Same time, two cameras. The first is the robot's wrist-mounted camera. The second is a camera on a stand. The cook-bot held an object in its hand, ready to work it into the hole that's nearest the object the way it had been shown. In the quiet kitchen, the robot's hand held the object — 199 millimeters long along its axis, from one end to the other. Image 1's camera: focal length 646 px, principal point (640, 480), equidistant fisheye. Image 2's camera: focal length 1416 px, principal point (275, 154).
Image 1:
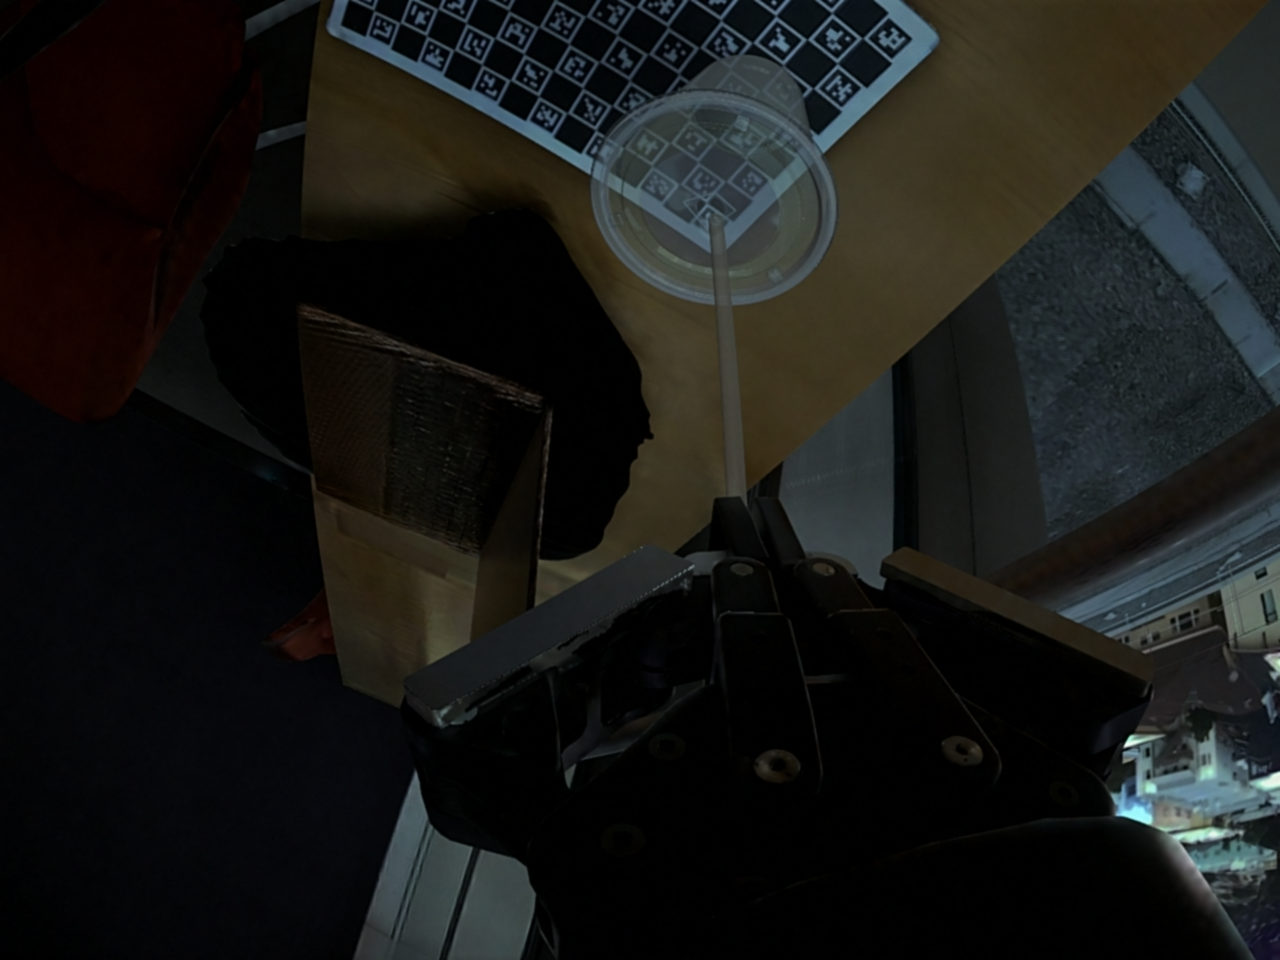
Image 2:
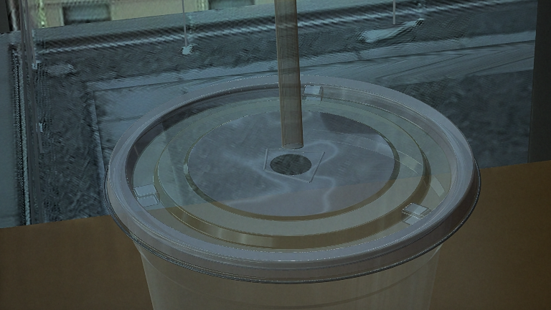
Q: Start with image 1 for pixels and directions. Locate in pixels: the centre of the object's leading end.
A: (715, 218)
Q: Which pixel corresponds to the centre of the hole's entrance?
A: (707, 211)
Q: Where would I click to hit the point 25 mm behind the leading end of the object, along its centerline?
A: (719, 260)
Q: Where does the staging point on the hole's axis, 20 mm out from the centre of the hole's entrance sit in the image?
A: (699, 236)
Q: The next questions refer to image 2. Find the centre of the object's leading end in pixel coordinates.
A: (292, 146)
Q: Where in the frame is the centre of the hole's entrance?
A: (296, 162)
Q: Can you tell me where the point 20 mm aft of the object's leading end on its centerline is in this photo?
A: (289, 74)
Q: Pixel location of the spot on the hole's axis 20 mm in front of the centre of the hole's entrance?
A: (294, 97)
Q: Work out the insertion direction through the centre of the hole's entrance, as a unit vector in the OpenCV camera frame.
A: [0.04, 0.86, 0.50]
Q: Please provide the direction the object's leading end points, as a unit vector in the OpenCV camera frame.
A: [0.05, 0.96, 0.28]
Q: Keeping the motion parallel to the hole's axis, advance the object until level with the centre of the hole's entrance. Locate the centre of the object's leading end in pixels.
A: (293, 155)
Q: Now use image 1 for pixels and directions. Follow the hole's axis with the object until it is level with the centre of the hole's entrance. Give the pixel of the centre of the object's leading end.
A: (716, 215)
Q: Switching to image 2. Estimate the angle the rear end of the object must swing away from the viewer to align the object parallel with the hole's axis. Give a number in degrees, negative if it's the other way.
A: -14
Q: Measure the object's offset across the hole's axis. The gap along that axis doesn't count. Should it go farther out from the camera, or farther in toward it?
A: Farther in toward the camera, 4.0 mm.
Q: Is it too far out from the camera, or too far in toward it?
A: Too far out from the camera, 4.0 mm.
